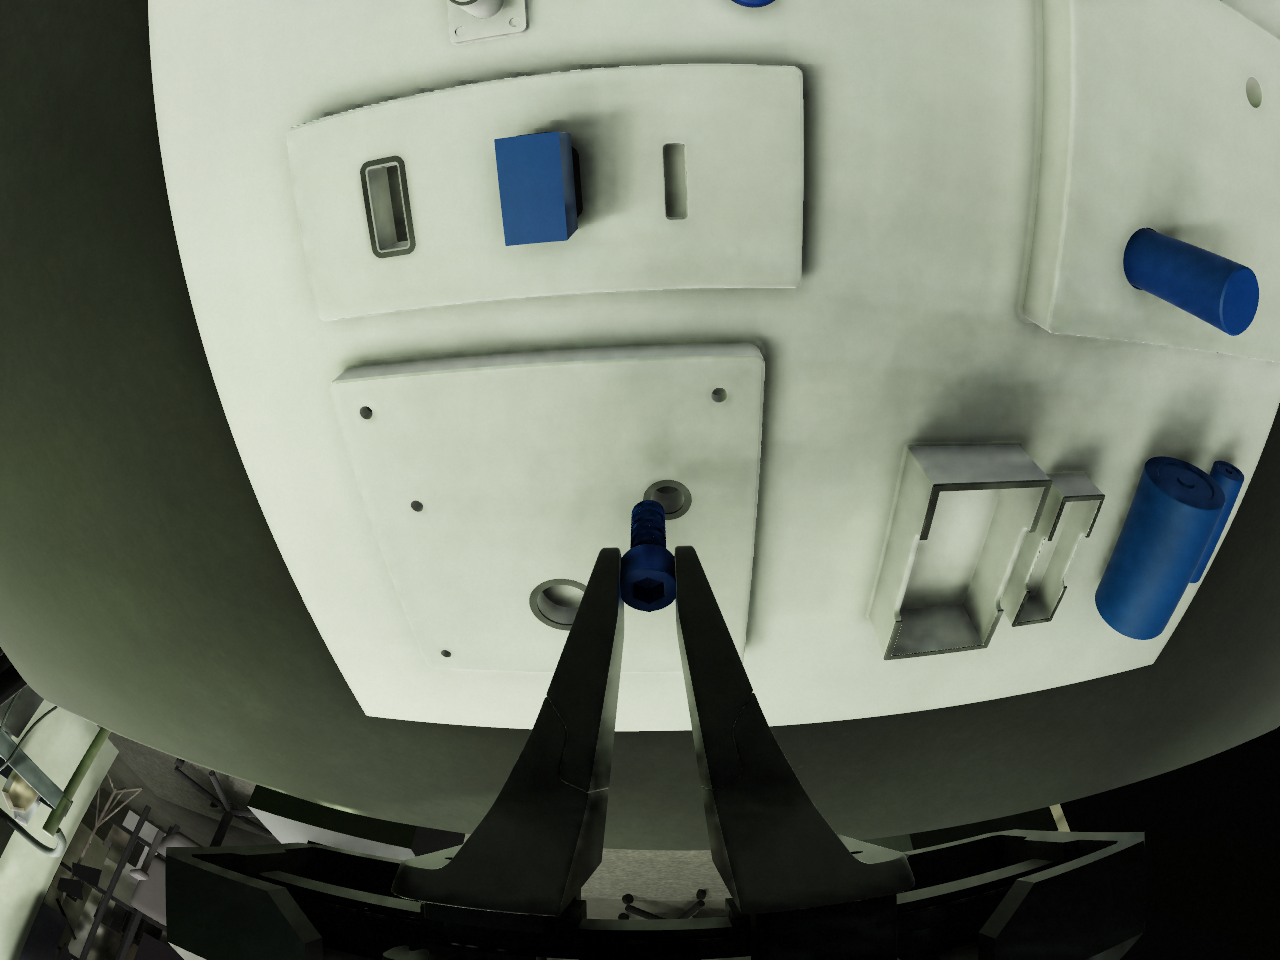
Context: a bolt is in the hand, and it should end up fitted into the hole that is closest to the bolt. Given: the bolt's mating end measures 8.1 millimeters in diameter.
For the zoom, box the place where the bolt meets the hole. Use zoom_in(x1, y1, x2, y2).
zoom_in(550, 410, 740, 600)
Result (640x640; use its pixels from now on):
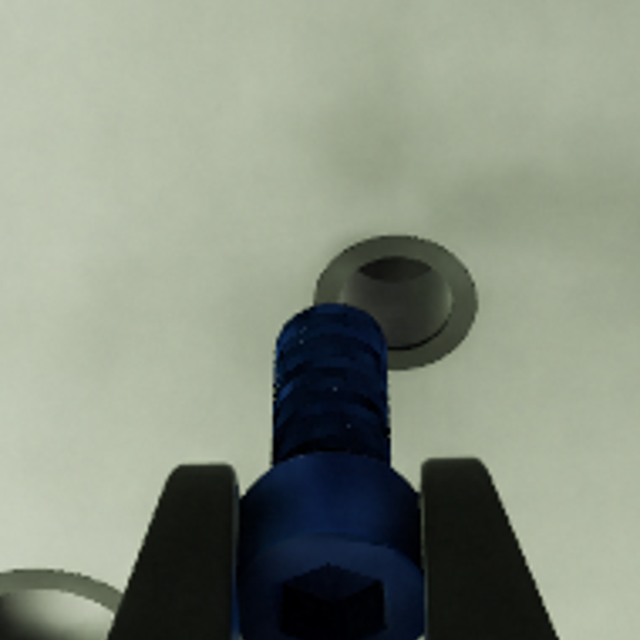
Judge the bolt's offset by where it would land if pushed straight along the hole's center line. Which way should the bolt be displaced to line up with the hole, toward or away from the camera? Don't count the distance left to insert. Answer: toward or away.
away
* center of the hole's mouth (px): [395, 304]
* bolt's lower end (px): [330, 344]
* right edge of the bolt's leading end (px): [386, 343]
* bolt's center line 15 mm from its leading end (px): [331, 473]
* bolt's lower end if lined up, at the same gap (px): [397, 373]
